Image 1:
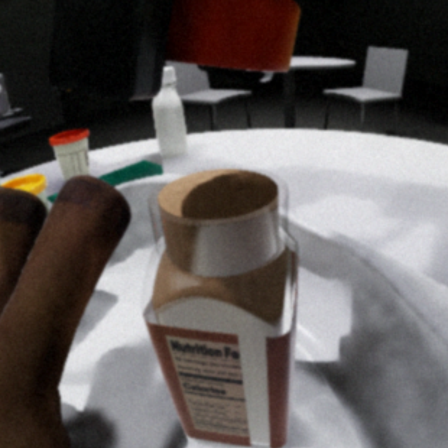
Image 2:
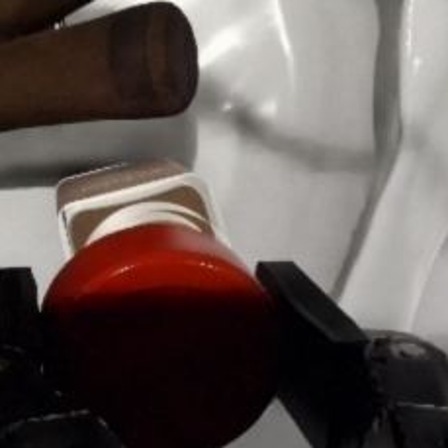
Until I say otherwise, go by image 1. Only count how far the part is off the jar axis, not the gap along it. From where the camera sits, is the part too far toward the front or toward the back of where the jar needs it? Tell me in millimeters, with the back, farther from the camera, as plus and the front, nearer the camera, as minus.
-5.9 mm

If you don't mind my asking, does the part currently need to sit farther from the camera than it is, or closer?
farther

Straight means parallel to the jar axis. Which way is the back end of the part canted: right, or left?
It's canted right.

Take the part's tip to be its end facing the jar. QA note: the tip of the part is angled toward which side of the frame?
Left

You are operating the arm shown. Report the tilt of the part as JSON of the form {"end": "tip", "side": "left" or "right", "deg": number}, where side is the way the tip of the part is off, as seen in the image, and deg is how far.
{"end": "tip", "side": "left", "deg": 12}

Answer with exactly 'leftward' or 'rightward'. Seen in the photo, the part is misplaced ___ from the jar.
leftward

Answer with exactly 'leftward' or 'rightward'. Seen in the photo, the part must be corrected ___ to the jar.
rightward
